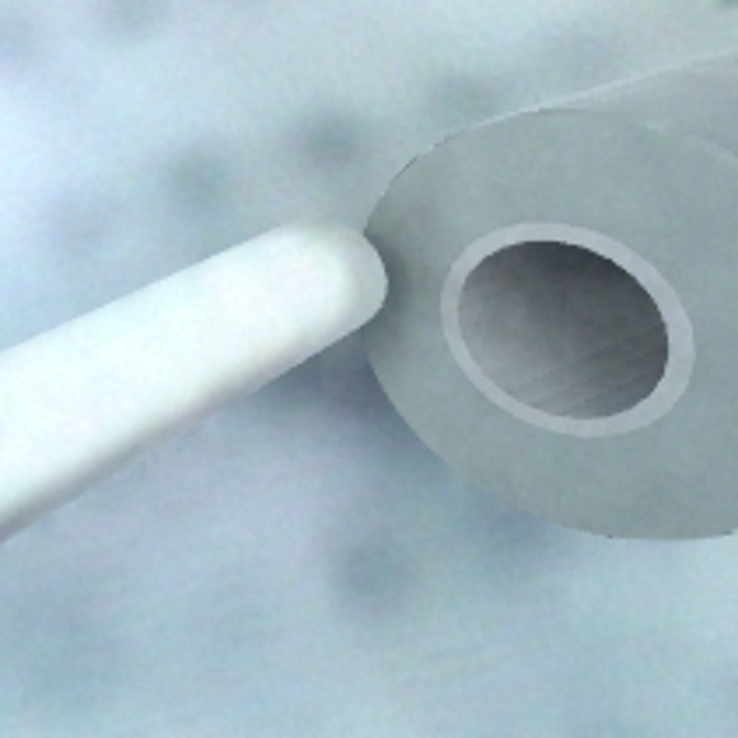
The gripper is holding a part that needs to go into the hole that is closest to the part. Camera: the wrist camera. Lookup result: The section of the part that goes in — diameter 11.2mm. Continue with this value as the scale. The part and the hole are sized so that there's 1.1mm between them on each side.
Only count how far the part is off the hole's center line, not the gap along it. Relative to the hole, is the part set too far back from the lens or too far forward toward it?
Too far back from the lens, 10 mm.

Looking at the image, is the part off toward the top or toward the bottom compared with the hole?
It's off toward the top of the image.

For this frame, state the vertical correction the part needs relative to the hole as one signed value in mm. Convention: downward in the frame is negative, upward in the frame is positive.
-10 mm

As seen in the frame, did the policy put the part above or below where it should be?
Above

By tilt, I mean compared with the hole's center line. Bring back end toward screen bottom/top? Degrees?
Toward screen top, 7°
